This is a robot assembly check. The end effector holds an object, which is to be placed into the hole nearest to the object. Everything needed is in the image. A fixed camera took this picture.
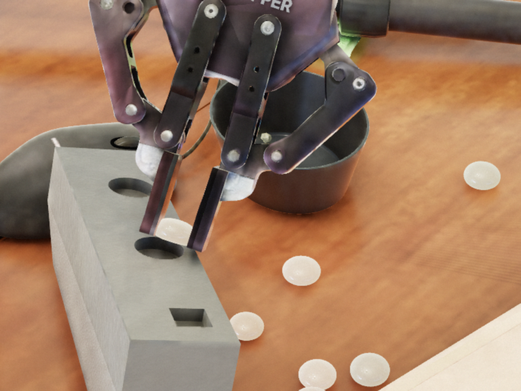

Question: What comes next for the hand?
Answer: Swing the object's tail end 8° to the left and 22° toward the viewer, pivoting on its leading end. Move the object 5.4 mm to the left and 2.6 mm away from the viewer. Then guide it straight in.
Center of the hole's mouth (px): (159, 248)
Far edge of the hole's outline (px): (161, 237)
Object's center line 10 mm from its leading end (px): (179, 220)
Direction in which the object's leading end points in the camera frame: [-0.30, 0.95, 0.03]
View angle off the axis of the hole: 64°
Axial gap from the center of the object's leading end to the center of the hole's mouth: 5.3 mm
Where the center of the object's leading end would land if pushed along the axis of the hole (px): (170, 252)
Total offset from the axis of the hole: 6.0 mm
